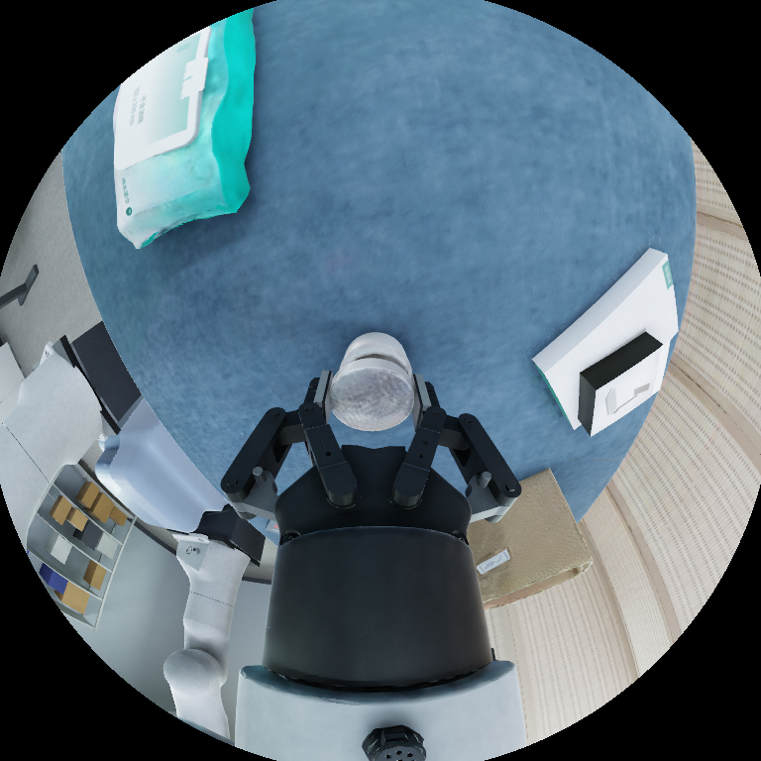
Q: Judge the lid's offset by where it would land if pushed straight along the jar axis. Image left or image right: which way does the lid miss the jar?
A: Image left
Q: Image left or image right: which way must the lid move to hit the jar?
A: Image right
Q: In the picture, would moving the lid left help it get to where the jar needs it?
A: No
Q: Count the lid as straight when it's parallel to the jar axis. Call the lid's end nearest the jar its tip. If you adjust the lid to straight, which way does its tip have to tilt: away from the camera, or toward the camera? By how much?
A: Away from the camera, 4 degrees
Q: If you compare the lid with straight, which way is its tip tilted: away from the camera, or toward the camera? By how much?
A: Toward the camera, 4 degrees
